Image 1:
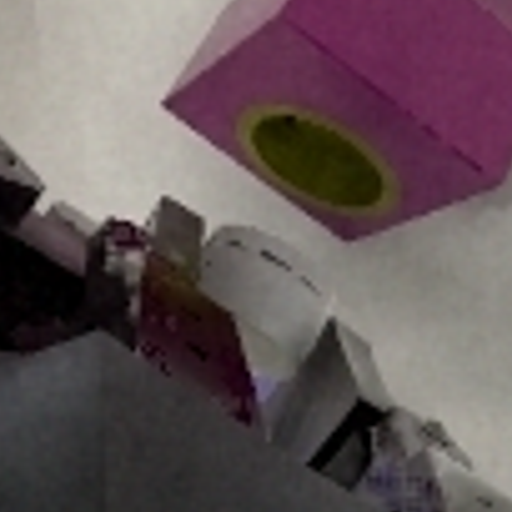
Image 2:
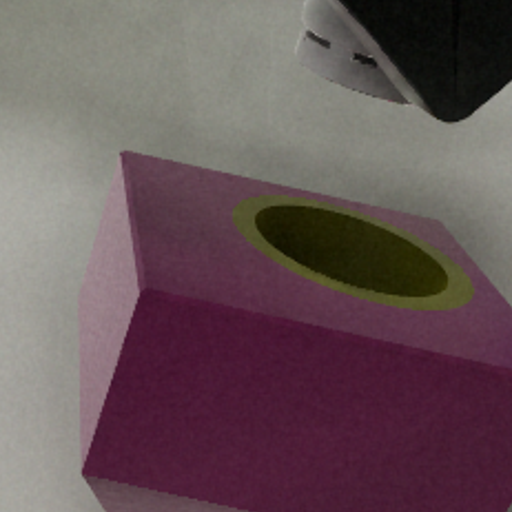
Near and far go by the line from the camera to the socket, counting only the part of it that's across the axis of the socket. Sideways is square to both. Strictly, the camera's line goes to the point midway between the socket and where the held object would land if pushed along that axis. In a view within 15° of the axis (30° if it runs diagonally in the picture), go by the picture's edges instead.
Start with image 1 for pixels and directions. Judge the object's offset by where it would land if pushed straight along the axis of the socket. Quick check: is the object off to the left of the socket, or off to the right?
It's off to the right.
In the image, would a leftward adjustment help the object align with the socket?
Yes
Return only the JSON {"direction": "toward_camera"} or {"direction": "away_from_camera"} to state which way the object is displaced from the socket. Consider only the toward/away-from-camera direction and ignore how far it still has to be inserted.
{"direction": "toward_camera"}
